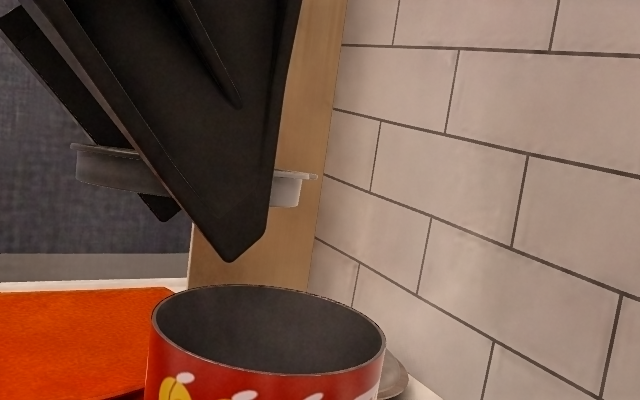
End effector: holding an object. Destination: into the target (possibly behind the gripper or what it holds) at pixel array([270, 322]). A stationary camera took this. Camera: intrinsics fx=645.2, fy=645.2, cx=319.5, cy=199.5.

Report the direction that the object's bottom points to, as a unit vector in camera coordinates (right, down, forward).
[-0.13, 0.99, 0.05]
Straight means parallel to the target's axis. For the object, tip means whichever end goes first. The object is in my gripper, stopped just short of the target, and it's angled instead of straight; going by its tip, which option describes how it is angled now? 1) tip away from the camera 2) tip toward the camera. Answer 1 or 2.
2
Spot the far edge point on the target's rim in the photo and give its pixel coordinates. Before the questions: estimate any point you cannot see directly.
[268, 286]
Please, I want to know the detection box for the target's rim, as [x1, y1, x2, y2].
[156, 285, 381, 373]
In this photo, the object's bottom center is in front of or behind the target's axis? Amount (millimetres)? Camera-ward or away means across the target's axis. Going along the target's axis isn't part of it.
11.7 mm behind
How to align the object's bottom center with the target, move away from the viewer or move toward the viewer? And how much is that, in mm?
11.7 mm toward
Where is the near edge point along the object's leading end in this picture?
[179, 200]
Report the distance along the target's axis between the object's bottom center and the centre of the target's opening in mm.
31.3 mm
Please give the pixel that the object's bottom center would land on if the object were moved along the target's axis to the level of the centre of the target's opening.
[178, 298]
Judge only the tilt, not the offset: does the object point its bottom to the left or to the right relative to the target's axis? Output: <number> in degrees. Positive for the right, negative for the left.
0
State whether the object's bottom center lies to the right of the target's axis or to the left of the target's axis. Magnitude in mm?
26.7 mm left
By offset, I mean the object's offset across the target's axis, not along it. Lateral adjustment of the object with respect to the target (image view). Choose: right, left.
Right
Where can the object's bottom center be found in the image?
[190, 193]
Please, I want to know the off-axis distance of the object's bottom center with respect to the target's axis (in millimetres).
29.1
